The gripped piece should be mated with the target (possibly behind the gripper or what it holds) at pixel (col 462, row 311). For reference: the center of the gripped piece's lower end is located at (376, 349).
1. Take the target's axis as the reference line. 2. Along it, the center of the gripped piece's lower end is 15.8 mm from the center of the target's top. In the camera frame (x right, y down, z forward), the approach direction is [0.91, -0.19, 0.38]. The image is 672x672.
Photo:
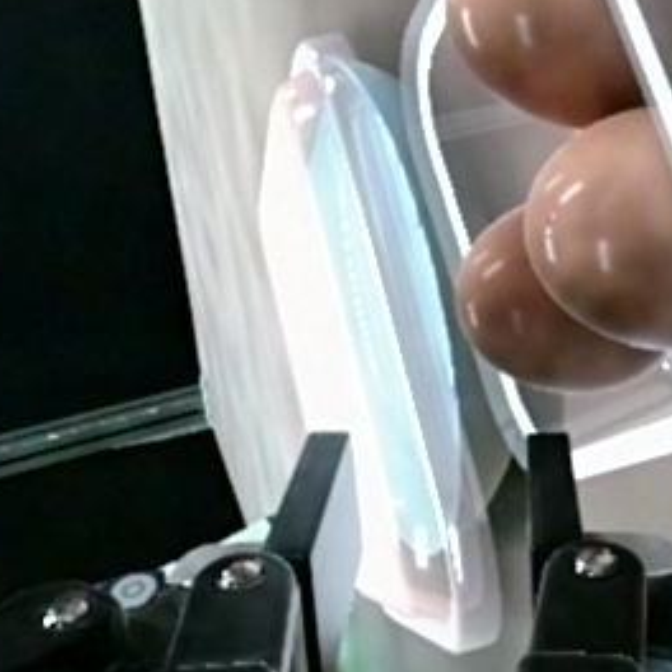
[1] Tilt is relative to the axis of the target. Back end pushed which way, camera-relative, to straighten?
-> Toward the camera.

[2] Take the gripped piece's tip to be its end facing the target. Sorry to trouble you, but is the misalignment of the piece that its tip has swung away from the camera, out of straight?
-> No

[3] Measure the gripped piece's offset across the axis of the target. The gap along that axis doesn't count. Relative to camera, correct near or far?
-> Near

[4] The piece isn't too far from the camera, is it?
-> Yes, it is.

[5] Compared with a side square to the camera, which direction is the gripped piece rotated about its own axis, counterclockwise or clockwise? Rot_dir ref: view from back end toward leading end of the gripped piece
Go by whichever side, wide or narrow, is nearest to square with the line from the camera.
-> Counterclockwise

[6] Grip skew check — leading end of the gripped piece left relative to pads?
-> No
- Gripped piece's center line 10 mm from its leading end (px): (326, 362)
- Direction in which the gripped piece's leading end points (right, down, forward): [0.93, -0.20, 0.32]
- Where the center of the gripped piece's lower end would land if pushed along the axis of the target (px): (452, 329)
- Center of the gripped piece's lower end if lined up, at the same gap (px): (384, 331)
